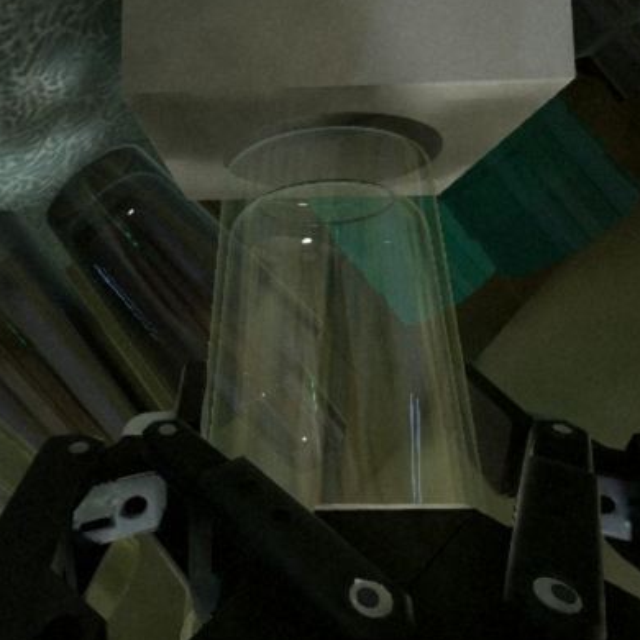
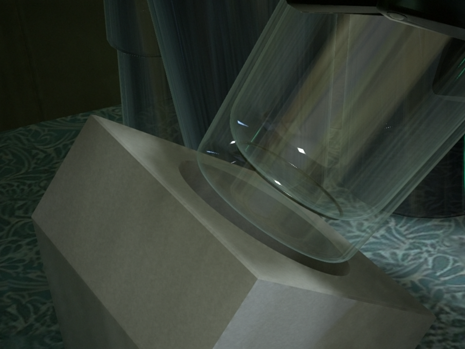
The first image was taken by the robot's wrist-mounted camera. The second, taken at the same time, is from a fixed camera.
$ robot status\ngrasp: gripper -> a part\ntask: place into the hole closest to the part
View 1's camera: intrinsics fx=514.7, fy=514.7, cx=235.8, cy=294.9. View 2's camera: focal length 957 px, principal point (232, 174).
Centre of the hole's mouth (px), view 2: (265, 216)
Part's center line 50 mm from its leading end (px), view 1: (328, 323)
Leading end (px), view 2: (269, 208)
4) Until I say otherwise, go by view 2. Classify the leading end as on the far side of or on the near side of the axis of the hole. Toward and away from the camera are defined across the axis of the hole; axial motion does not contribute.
Far side
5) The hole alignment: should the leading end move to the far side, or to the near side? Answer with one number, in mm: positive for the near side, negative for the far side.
+2
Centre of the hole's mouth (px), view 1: (328, 158)
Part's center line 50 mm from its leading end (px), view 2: (355, 88)
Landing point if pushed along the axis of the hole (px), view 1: (323, 160)
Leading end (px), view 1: (323, 167)
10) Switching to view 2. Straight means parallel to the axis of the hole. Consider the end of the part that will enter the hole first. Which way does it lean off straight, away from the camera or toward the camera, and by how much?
Away from the camera, 3°
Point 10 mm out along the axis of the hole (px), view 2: (280, 191)
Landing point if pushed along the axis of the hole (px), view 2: (265, 215)
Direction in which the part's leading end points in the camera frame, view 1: [-0.01, -0.99, 0.15]
